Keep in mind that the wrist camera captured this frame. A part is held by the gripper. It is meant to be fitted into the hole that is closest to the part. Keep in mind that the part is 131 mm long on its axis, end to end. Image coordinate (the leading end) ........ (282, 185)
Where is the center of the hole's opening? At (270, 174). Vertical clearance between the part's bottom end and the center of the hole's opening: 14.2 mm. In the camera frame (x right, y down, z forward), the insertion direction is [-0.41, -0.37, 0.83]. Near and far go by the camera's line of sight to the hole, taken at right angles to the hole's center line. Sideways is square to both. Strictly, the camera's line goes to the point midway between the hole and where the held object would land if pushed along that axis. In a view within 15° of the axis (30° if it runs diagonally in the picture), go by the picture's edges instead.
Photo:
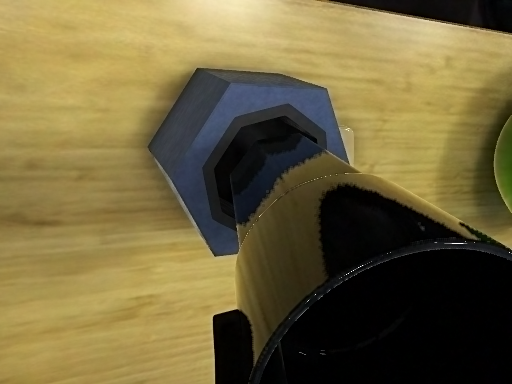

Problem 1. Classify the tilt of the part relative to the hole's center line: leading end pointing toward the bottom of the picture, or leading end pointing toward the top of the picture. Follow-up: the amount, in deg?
up, 8°
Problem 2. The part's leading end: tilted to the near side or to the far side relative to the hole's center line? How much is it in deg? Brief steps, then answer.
If it were straight, the part would be seen about 36° from end-on
It's seen about 25° from end-on
Its rear end leans 36 - 25 = 11° to the near side, so its leading end points to the far side
=> far side, 11°
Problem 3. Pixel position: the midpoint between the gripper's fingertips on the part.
(248, 333)
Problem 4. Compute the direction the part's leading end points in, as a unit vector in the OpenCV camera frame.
[-0.17, -0.37, 0.91]
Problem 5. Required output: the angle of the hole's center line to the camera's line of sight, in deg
33°
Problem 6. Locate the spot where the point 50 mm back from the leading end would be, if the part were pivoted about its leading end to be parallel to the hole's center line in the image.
(340, 229)
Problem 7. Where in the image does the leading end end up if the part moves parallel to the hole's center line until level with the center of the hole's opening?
(270, 175)
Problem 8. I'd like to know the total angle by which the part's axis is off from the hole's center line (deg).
14°
